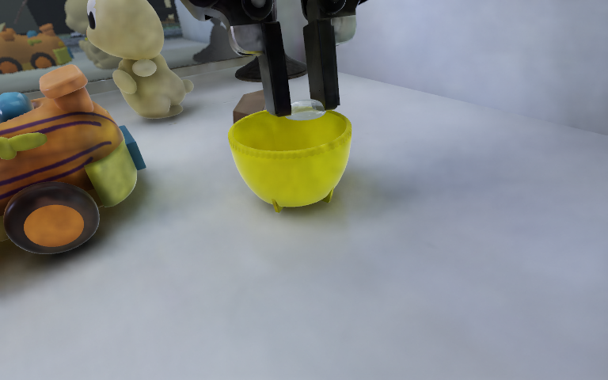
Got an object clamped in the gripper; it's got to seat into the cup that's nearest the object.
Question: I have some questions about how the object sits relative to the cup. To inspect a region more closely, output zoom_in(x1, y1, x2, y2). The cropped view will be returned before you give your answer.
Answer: zoom_in(140, 20, 440, 320)
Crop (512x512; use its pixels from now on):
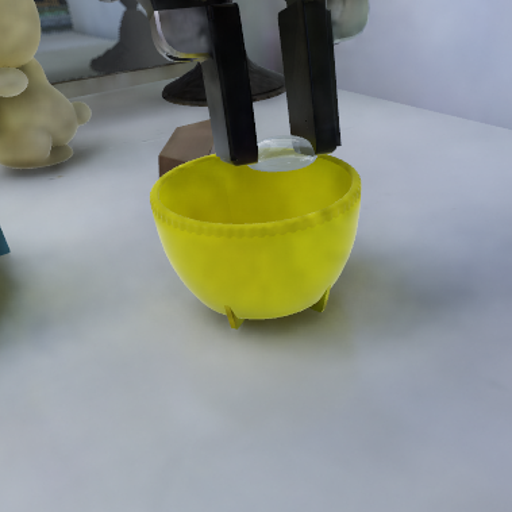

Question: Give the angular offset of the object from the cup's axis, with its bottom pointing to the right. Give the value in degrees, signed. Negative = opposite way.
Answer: 1

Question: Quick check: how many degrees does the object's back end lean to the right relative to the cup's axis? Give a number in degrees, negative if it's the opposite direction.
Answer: -1

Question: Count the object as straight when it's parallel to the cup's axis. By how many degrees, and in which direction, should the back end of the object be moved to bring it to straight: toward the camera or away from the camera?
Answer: 6°, toward the camera

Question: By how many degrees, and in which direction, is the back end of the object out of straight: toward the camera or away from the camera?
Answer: 6°, away from the camera
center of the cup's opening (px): [255, 180]
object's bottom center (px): [281, 164]
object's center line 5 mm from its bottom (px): [280, 146]
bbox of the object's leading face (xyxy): [246, 155, 317, 174]
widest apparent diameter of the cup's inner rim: 194 px
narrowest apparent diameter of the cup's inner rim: 72 px
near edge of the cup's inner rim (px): [255, 222]
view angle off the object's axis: 76°
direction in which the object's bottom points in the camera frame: [0.08, 0.89, 0.45]
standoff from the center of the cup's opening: 3.6 mm
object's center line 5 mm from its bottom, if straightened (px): [280, 146]
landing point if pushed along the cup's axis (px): [282, 176]
